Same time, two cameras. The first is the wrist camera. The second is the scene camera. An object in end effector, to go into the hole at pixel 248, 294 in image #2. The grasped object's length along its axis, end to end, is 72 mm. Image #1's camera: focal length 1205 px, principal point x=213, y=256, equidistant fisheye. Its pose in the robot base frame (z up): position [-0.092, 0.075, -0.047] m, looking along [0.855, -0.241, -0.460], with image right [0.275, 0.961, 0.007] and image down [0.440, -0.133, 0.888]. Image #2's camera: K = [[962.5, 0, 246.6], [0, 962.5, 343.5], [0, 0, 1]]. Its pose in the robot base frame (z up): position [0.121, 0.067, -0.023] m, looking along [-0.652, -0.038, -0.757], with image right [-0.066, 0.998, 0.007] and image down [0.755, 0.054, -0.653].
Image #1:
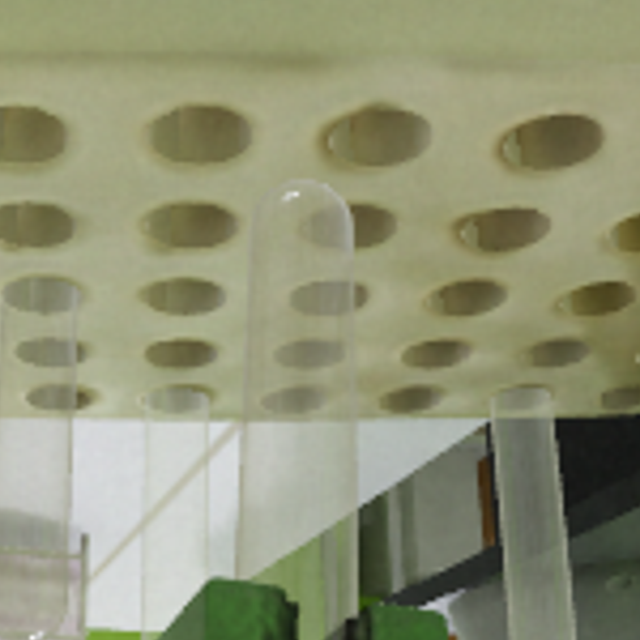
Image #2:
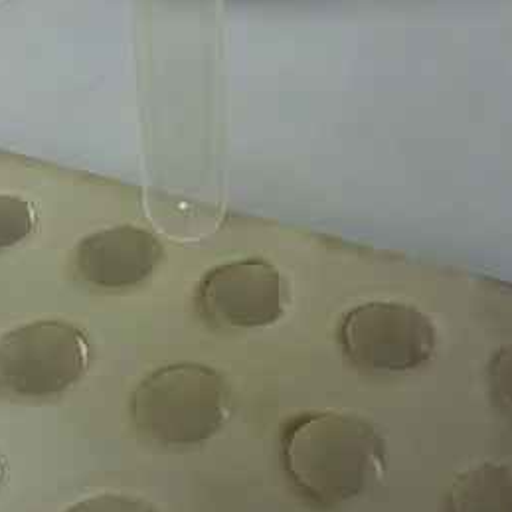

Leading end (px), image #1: x=302, y=189
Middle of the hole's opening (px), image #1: x=381, y=138
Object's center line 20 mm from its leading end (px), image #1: x=300, y=345
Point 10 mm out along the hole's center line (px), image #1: x=388, y=213
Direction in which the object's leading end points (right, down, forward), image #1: [0.05, -0.82, 0.57]
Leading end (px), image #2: x=187, y=234
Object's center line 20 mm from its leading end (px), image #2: x=180, y=103
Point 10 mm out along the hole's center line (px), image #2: x=249, y=243
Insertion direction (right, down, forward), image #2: [-0.01, 0.65, 0.76]
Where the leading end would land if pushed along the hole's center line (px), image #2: x=189, y=272
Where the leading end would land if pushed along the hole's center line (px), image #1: x=299, y=132
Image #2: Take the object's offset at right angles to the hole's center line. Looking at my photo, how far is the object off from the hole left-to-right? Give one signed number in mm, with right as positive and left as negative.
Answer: -9 mm
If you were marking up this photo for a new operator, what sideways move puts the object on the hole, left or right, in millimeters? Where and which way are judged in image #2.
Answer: Right, 9 mm
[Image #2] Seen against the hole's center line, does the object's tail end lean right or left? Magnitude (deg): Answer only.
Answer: 0 degrees
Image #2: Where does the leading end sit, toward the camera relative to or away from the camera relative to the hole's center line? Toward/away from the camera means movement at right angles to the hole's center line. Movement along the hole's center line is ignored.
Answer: Away
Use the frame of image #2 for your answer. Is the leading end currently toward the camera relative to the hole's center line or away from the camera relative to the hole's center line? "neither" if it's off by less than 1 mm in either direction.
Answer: Away
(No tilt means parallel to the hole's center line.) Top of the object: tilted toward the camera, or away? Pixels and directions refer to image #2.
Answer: Away
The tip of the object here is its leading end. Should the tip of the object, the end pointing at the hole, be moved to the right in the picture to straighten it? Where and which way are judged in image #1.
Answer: No
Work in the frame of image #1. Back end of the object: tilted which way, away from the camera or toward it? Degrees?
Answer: Toward the camera, 8°
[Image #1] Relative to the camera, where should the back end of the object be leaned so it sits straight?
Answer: Away from the camera
